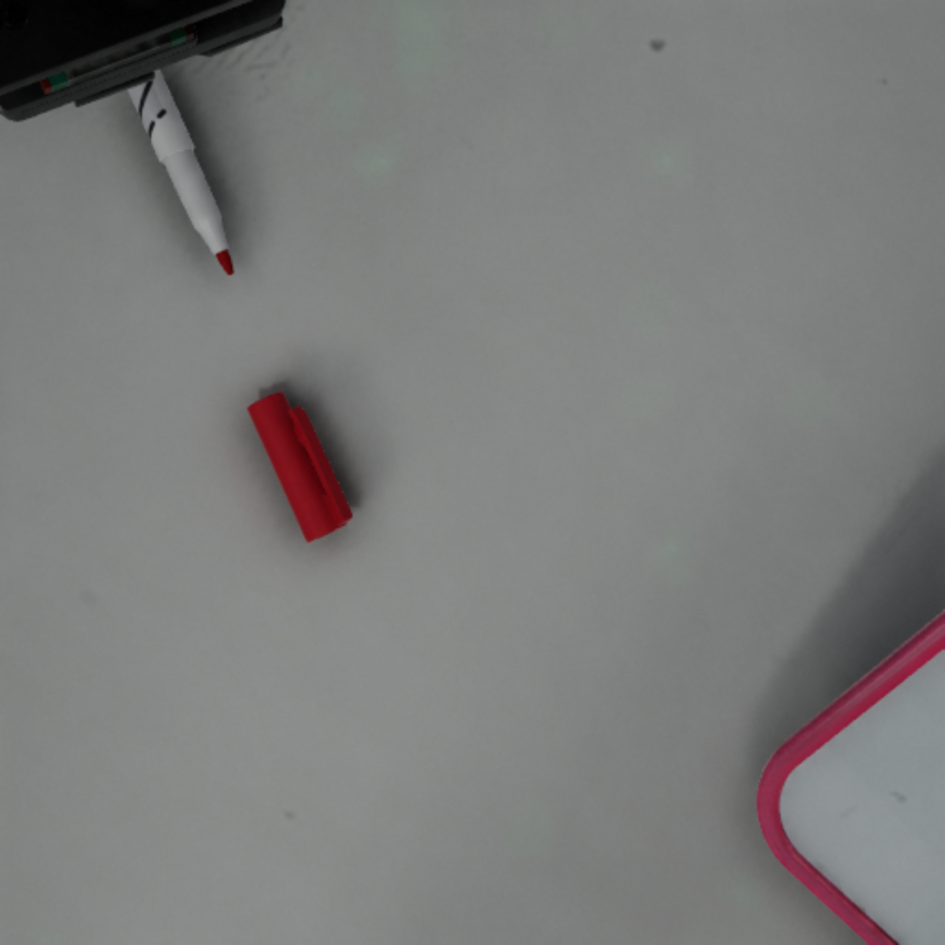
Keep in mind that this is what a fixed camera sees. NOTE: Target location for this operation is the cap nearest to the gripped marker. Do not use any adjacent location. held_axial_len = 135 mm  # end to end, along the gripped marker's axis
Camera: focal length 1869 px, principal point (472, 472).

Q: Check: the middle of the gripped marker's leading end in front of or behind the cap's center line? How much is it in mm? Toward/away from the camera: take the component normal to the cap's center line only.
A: Unclear from this view: probably between 8.0 mm in front and 10.0 mm behind. I'd look again from closer, or from another side.
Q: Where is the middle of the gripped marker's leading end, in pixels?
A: (231, 274)
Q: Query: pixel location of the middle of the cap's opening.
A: (264, 399)
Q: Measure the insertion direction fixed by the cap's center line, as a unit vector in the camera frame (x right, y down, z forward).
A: [0.43, 0.90, -0.03]
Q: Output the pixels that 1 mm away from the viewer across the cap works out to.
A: 0.4
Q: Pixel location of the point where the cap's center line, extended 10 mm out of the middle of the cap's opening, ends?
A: (249, 366)
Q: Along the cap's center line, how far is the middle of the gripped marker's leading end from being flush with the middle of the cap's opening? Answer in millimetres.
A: 34.2 mm
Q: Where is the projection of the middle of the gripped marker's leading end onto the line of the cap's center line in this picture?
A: (210, 285)
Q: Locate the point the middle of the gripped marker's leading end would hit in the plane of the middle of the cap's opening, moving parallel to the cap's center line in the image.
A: (285, 389)
